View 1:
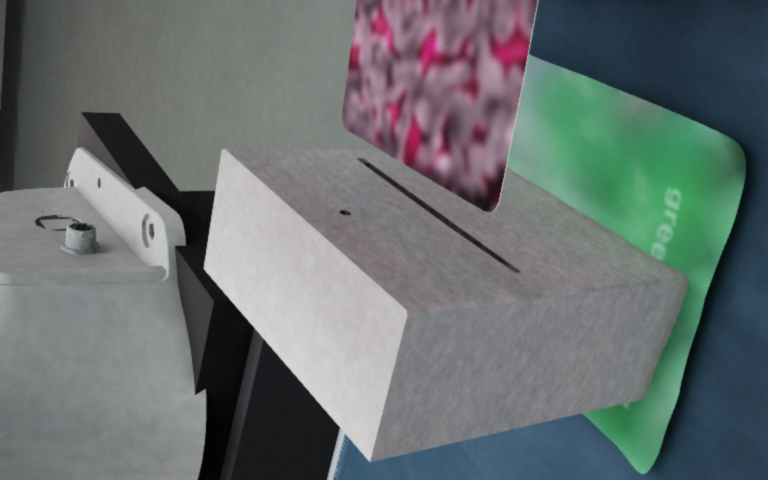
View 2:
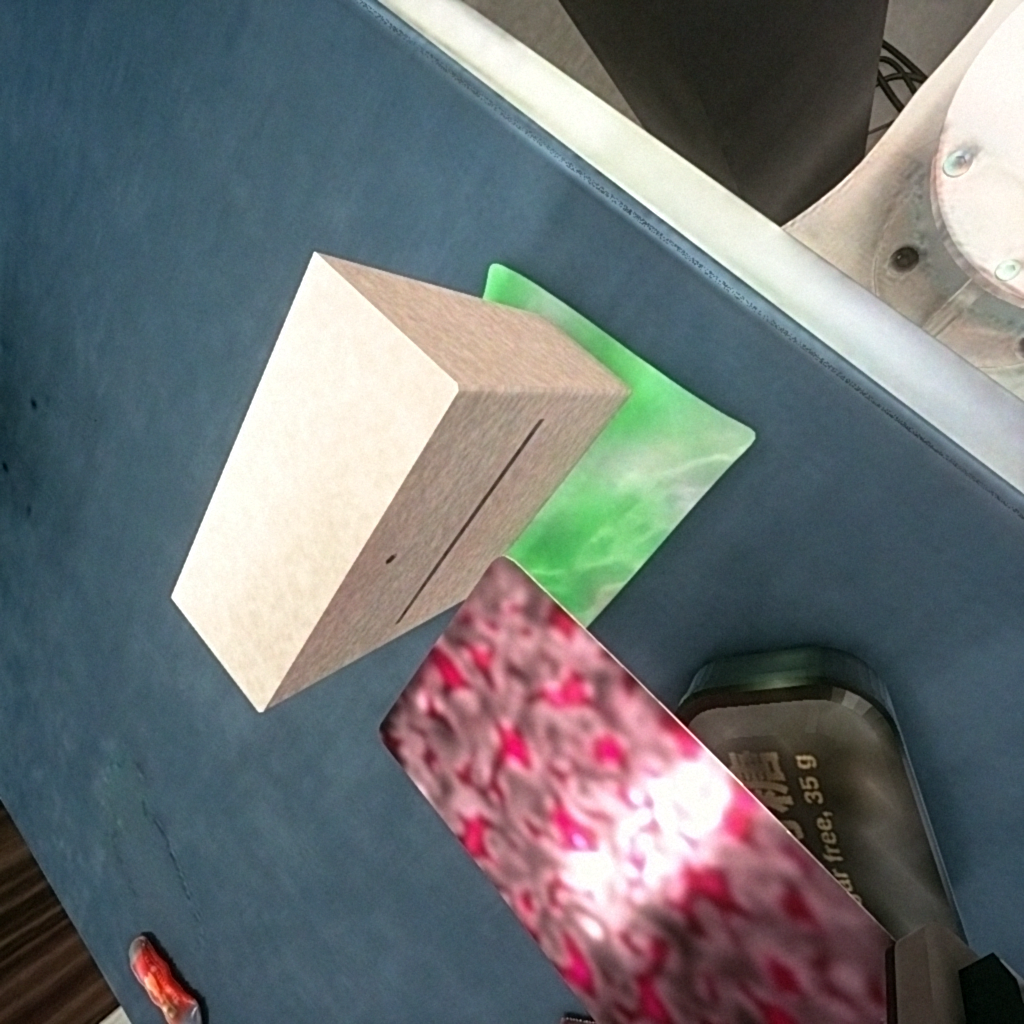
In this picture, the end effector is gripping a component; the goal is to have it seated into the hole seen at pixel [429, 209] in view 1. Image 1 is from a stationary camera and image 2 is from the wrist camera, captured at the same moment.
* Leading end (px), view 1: x=409, y=166
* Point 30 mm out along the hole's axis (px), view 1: x=460, y=86
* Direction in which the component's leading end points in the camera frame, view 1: [-0.12, 0.91, 0.39]
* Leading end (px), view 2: x=431, y=650
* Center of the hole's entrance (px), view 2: x=460, y=533
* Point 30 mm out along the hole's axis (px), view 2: x=555, y=630
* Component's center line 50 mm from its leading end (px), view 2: x=617, y=868
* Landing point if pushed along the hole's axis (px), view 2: x=380, y=593
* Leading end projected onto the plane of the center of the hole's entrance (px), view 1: x=393, y=235
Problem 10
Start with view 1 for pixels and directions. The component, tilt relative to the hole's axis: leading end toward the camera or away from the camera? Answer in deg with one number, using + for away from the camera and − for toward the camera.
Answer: 0.9
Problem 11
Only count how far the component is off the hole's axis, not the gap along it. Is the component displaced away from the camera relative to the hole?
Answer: No
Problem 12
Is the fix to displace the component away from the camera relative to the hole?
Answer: Yes
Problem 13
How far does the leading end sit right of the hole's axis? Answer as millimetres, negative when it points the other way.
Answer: -6.5
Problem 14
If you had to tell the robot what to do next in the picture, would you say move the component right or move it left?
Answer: I'd say move it right.
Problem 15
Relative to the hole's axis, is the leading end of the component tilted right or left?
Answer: Right
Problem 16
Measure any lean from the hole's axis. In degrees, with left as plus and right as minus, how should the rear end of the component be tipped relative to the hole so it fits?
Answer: -5.2°
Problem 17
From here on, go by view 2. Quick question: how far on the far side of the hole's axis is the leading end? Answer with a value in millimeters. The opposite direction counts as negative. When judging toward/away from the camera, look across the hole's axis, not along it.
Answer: -7.3
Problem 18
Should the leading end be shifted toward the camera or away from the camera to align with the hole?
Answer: Away
